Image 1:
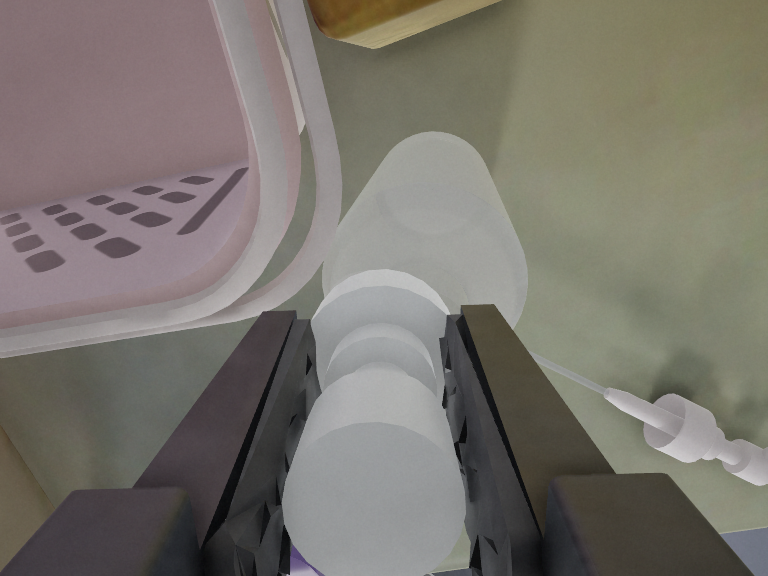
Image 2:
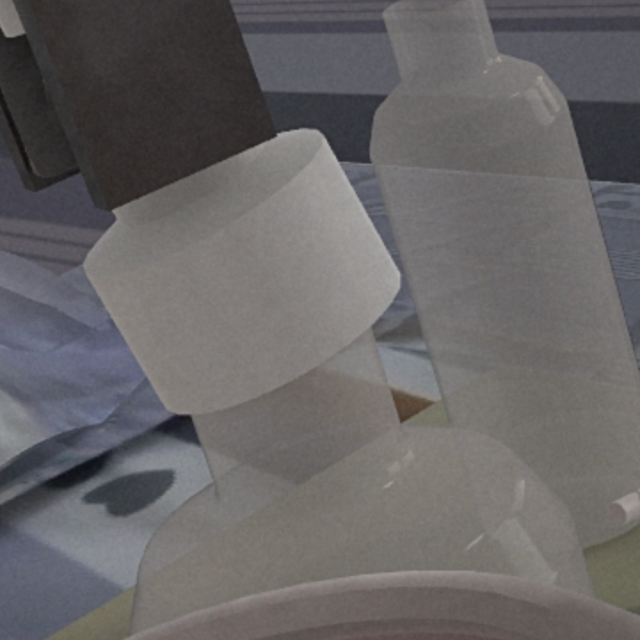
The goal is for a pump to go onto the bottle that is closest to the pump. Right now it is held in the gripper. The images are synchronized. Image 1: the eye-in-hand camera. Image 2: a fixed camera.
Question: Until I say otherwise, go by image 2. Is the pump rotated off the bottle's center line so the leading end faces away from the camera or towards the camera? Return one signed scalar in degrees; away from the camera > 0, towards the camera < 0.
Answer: -2

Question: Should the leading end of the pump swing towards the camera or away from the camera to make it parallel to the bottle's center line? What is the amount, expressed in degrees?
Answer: away, 2 degrees

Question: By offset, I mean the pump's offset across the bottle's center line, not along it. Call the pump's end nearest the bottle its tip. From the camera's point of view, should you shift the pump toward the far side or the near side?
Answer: The far side

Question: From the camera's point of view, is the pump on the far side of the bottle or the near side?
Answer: The near side

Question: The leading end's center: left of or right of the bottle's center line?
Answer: right
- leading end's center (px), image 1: (383, 338)
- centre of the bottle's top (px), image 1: (420, 307)
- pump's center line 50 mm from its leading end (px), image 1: (369, 522)
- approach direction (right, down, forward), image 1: [0.10, -0.37, 0.92]
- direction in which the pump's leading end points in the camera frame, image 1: [0.02, -0.23, 0.97]
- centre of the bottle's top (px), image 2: (310, 466)
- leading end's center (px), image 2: (282, 342)
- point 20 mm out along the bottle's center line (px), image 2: (250, 280)
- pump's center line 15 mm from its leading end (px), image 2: (208, 202)
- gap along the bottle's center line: 15.4 mm
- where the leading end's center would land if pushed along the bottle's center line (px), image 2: (328, 487)
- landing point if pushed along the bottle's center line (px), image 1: (390, 304)

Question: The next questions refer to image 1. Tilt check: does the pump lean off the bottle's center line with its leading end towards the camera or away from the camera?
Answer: away

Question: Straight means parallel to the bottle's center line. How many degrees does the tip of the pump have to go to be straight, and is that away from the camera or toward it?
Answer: 9°, toward the camera
